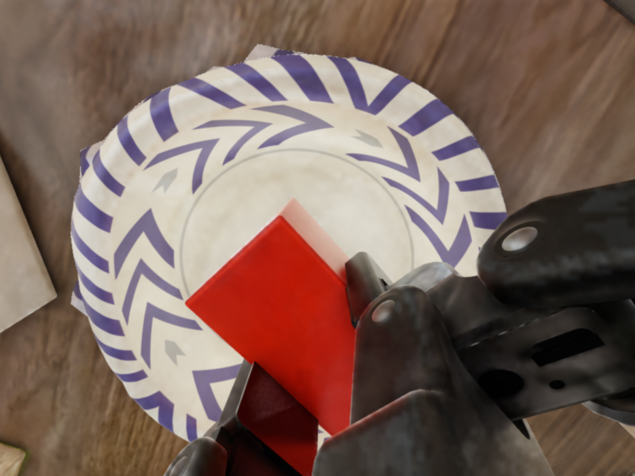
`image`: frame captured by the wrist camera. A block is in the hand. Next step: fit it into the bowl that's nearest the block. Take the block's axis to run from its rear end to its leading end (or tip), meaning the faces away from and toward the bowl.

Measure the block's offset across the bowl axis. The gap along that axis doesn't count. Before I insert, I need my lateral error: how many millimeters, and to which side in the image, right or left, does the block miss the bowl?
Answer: 8.3 mm, right
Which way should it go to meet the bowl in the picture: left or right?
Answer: Left
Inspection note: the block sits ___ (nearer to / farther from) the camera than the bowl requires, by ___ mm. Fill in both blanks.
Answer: Nearer to, 6.4 mm
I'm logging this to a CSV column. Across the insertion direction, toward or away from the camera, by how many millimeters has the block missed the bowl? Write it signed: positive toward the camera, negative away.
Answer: 6.4
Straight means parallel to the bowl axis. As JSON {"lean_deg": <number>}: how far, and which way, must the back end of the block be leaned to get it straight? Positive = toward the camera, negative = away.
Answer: {"lean_deg": -3}
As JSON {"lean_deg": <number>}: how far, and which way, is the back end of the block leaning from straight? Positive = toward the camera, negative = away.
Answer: {"lean_deg": 3}
